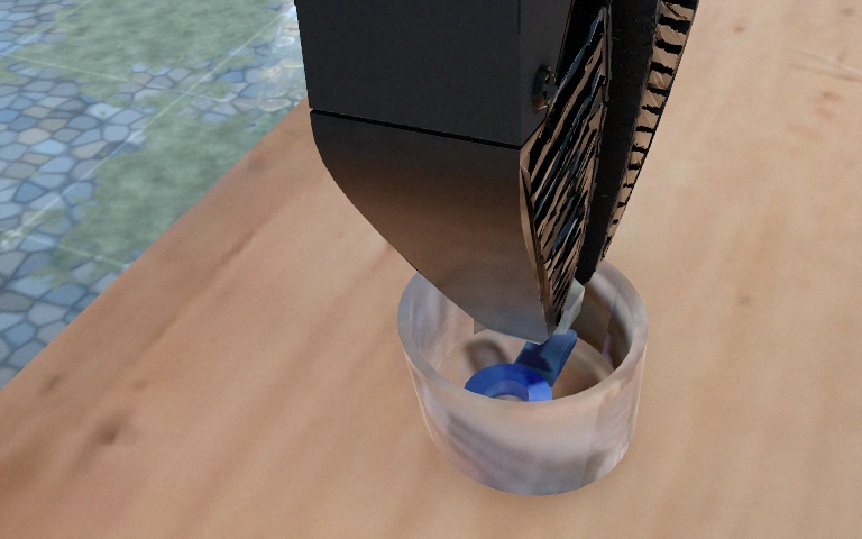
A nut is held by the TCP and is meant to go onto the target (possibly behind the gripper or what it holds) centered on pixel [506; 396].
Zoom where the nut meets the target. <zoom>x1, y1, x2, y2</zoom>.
<zoom>380, 259, 660, 539</zoom>
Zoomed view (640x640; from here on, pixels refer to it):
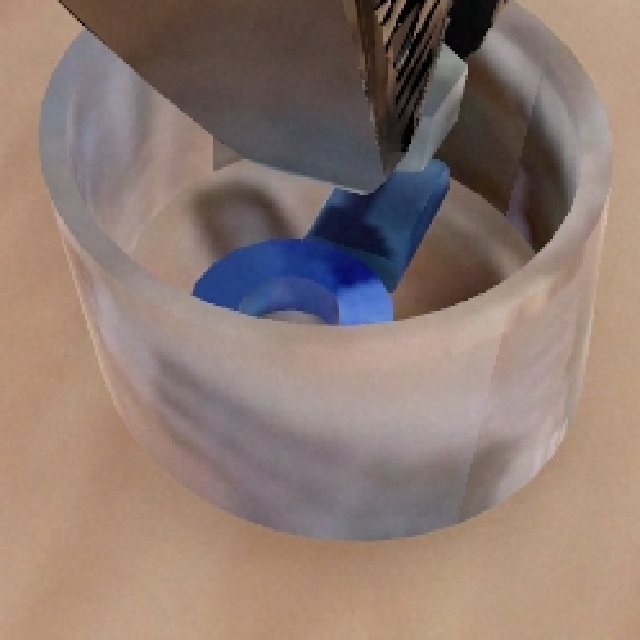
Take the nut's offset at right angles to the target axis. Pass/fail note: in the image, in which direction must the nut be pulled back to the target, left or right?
Left
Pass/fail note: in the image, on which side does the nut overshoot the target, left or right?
Right
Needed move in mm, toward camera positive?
1.2 mm
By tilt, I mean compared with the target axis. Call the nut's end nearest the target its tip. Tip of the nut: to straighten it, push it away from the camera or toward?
Away
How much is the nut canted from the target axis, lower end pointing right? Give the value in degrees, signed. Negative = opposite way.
-6
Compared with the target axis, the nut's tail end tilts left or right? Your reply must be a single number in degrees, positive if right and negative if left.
6
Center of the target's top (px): [289, 313]
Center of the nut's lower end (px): [366, 116]
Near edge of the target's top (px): [286, 395]
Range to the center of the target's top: 17.1 cm
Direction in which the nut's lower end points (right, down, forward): [-0.06, 0.78, 0.62]
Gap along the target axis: 19.8 mm
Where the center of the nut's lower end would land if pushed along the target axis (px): [360, 304]
